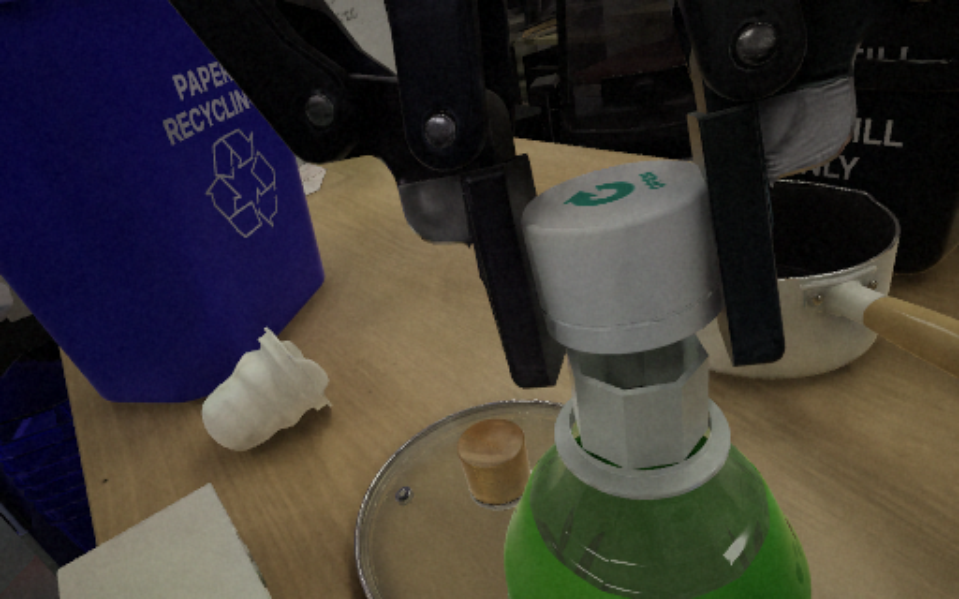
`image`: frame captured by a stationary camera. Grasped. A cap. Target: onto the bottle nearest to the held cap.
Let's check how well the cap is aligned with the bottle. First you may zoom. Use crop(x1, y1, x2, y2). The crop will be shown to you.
crop(420, 60, 780, 420)
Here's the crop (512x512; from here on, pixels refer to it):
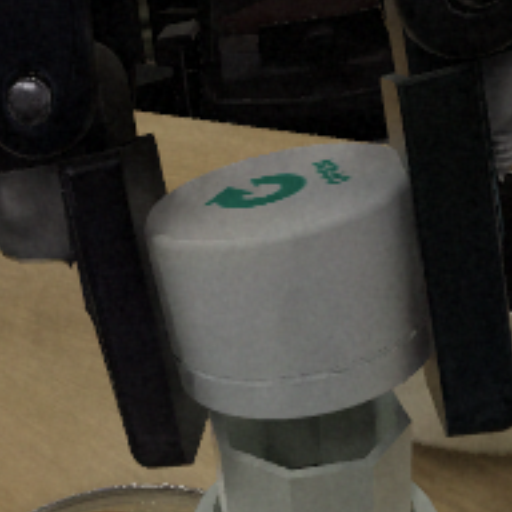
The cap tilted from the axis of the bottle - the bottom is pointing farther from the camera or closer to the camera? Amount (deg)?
closer, 4°
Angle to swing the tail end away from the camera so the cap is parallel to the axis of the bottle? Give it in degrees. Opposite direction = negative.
-4
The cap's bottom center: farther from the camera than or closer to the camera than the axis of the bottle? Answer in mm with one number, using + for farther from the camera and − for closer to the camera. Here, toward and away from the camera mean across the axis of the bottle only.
+0.2
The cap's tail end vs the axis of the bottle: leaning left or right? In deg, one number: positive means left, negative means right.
+6
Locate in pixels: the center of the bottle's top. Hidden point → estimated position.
(304, 413)
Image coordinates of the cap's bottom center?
(301, 351)
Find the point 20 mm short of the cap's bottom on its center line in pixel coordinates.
(271, 192)
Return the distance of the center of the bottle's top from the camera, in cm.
10.6 cm
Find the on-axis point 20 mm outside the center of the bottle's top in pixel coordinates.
(295, 269)
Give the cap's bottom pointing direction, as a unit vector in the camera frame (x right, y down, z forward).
[0.27, 0.87, 0.41]
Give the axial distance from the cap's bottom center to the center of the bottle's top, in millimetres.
9.0 mm
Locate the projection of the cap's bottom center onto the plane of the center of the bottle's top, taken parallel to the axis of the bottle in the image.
(305, 412)
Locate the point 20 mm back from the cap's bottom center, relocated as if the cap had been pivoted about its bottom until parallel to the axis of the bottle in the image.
(292, 193)
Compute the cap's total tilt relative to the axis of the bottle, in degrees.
7°
